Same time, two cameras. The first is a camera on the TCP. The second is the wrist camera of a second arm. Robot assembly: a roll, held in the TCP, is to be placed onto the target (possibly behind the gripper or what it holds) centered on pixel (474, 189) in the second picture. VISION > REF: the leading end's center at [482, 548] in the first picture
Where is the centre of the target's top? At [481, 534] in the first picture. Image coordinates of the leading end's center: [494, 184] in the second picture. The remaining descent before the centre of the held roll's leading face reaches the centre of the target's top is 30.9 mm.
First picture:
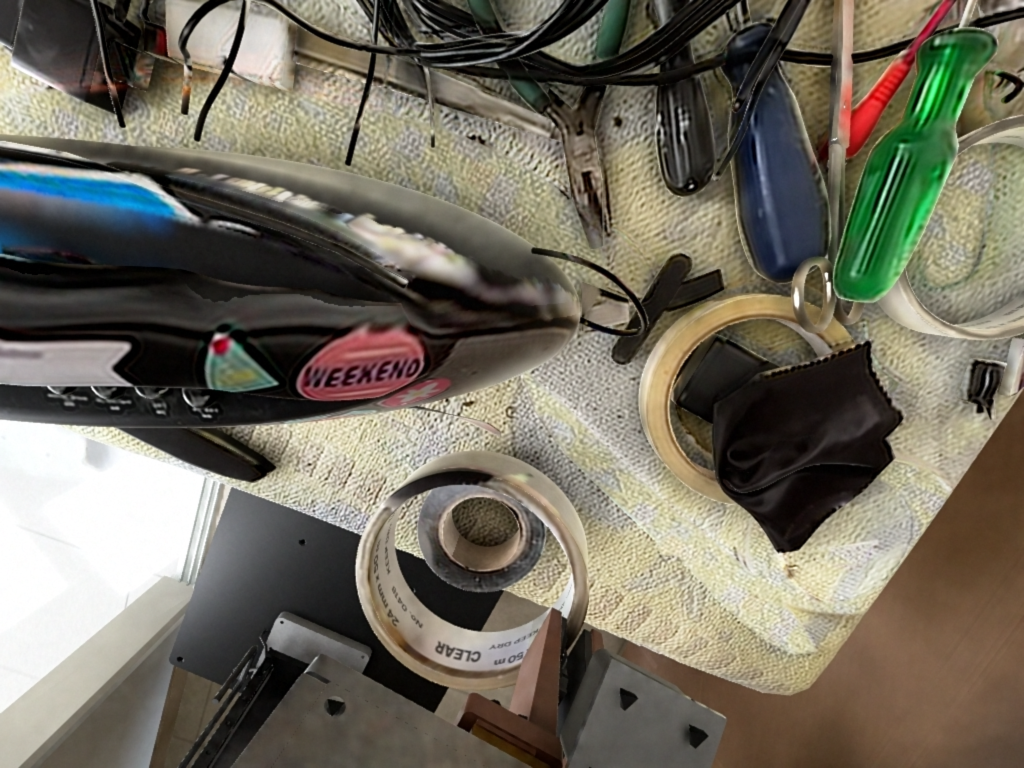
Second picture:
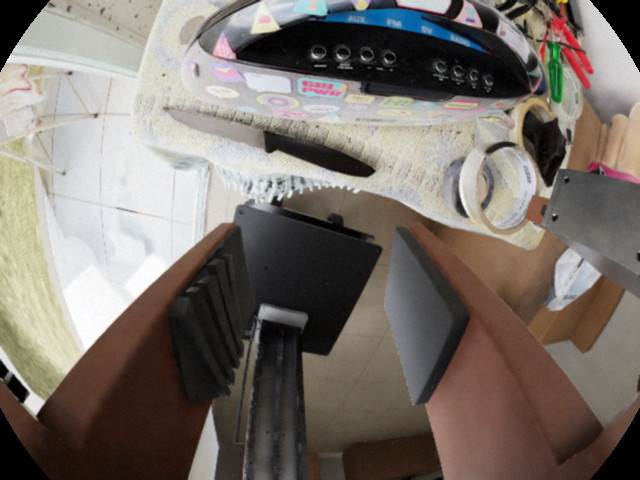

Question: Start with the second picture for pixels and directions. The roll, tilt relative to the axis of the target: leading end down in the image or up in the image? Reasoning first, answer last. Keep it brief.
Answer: Leading end at [494, 184]
20 mm back along its center line: [506, 187]
If it were straight, that would be at [507, 189]
The difference has a component of 1.5 px up in the image
At about 0.98 px/mm, that's 1.5 / 0.98 = 1.5 mm
Its back end leans asin(1.5 / 20) = 4° that way, so its leading end points down in the image
Answer: Down
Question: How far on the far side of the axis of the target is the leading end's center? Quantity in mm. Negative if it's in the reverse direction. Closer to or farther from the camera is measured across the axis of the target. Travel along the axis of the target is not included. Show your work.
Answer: The second picture: leading end at [494, 184], target at [474, 189]
The first picture: leading end at [482, 548], target at [481, 534]
Let g be the gap along the axis, d the offset away from the second picture's camera, and s the offset downward in the second picture
s ≈ -12.8 mm
In the second picture it looks 20.3 mm out along the axis: 0.66 g + 0.75 d + 0.02 s = 20.3
In the first picture it looks 1.9 mm across the axis (right is positive): 0.99 d - 0.11 s = 1.9
Solving: g = 30.6 mm, d = 0.5 mm
Answer: +0.5
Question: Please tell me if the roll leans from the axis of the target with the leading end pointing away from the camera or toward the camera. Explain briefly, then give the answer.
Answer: Leading end at [494, 184]
20 mm back along its center line: [506, 187]
If it were straight, that would be at [507, 189]
The difference has a component of 1.3 px toward the camera
At about 0.64 px/mm, that's 1.3 / 0.64 = 2.0 mm
Its back end leans asin(2.0 / 20) = 6° that way, so its leading end points away from the camera
Answer: Away
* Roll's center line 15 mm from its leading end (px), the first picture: [476, 565]
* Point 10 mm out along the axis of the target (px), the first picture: [478, 545]
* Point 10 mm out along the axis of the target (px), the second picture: [479, 191]
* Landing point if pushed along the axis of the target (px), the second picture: [477, 179]
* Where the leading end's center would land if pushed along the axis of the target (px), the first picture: [488, 513]
